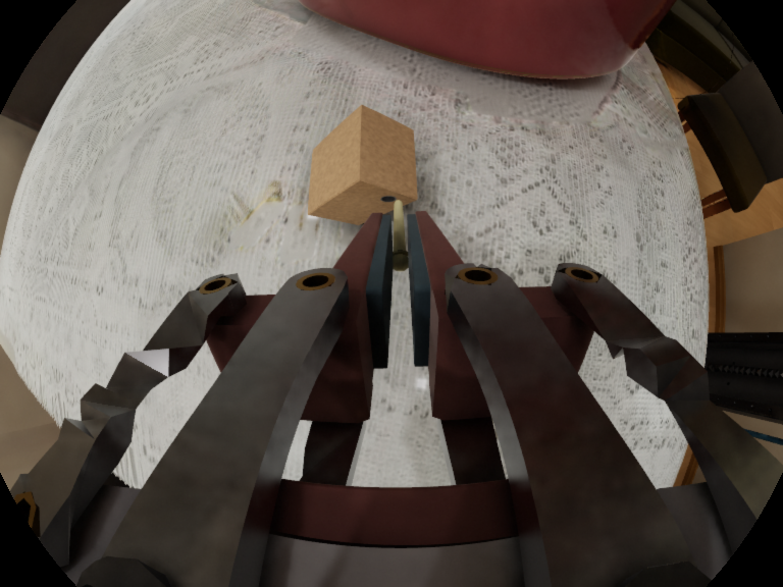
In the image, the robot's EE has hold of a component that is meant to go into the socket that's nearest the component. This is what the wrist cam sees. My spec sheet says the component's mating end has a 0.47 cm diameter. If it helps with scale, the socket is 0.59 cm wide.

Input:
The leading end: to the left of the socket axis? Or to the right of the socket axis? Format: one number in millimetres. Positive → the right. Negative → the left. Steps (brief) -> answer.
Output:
Leading end at [398, 201], socket at [388, 199]
Gap along the axis ≈ 3.8 mm
Pushed straight in, it lands at [397, 193]
Its miss has a component of 9.6 px to the right
Scale that way ≈ 2.36 px/mm
Offset = 9.6 / 2.36 = 4.1 mm
=> 4.1
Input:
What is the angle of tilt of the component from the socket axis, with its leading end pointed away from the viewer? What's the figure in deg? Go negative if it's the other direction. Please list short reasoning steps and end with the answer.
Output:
If it were straight, the component would be seen about 67° from end-on
It's seen about 59° from end-on
Its rear end leans 67 - 59 = 8° toward the viewer, so its leading end points away from the viewer
=> 8
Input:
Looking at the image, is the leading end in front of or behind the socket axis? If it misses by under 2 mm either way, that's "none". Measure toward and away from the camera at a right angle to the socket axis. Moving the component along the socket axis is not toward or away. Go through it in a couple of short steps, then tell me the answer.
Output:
Leading end at [398, 201], socket at [388, 199]
Gap along the axis ≈ 3.8 mm
Pushed straight in, it lands at [397, 193]
Its miss has a component of 5.7 px toward the viewer
Scale that way ≈ 0.95 px/mm
Offset = 5.7 / 0.95 = 6.0 mm
=> In front
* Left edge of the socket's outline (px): [381, 199]
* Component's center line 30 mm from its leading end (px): [400, 270]
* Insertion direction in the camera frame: [-0.02, -1.00, 0.09]
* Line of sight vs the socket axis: 66°
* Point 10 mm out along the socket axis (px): [388, 220]
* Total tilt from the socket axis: 8°
